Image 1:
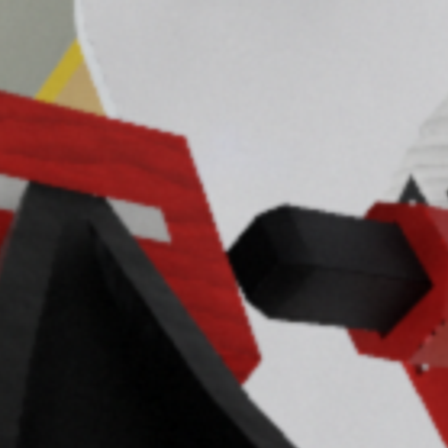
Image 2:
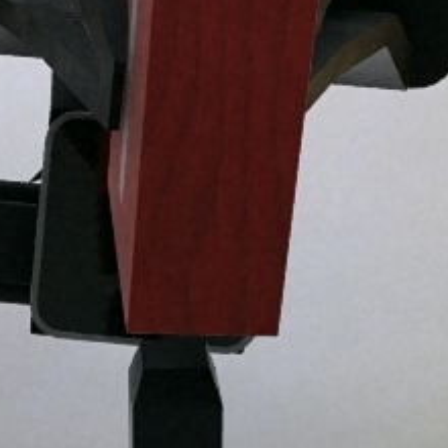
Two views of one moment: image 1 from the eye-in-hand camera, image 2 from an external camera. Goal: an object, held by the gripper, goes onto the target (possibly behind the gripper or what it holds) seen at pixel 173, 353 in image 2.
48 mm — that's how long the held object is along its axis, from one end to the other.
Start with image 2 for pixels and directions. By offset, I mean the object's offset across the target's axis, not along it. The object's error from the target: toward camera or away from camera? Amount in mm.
Away from camera, 5 mm.

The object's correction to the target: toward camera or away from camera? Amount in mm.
Toward camera, 5 mm.

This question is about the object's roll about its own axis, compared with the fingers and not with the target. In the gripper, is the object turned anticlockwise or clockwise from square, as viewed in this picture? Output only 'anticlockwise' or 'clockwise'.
anticlockwise

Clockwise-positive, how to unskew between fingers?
+5°

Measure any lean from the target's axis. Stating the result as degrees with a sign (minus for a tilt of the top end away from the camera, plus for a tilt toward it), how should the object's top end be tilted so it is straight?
-7°

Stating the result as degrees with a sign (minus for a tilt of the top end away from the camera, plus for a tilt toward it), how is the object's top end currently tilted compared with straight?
+7°

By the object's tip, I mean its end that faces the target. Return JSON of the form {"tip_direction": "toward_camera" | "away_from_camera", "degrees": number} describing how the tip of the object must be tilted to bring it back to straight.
{"tip_direction": "toward_camera", "degrees": 7}

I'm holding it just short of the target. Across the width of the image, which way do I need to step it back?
To the left.

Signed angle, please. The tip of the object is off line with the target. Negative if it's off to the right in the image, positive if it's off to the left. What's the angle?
4°

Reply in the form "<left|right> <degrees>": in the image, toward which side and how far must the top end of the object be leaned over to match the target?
left 4

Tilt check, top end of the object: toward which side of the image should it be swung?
Left

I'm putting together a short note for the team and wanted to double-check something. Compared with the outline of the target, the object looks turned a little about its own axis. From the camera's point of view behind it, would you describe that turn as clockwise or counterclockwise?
Counterclockwise

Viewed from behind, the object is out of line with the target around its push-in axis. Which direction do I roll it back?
Clockwise
